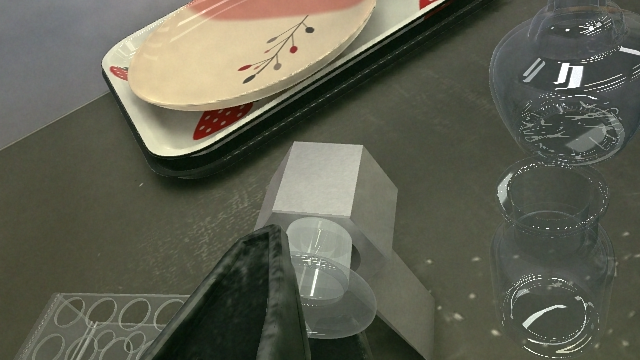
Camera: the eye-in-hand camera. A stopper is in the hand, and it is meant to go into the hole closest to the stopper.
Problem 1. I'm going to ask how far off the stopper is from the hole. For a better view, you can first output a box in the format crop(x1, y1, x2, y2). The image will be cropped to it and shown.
crop(220, 130, 430, 340)
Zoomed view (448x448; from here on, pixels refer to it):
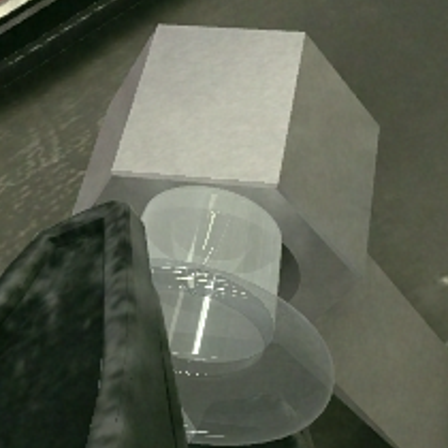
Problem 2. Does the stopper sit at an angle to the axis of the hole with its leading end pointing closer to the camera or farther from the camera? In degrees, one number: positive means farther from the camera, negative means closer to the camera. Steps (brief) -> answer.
Leading end at (211, 232)
20 mm back along its center line: (181, 356)
If it were straight, that would be at (183, 357)
The difference has a component of 1.1 px closer to the camera
At about 3.87 px/mm, that's 1.1 / 3.87 = 0.3 mm
Its tail end leans asin(0.3 / 20) = 1° that way, so its leading end points farther from the camera
So: 1
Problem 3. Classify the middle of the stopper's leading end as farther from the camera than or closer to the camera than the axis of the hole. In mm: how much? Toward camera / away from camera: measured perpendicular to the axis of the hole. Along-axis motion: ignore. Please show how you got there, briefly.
Leading end at (211, 232), hole at (207, 266)
Gap along the axis ≈ 1.0 mm
Pushed straight in, it lands at (212, 226)
Its miss has a component of 39.9 px closer to the camera
Scale that way ≈ 3.97 px/mm
Offset = 39.9 / 3.97 = 10.1 mm
So: 10.1 mm closer
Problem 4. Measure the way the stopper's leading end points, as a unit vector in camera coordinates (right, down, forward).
[0.19, -0.71, 0.68]
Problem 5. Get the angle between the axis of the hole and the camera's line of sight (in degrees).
56
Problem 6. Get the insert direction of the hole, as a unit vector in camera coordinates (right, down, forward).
[0.18, -0.72, 0.67]
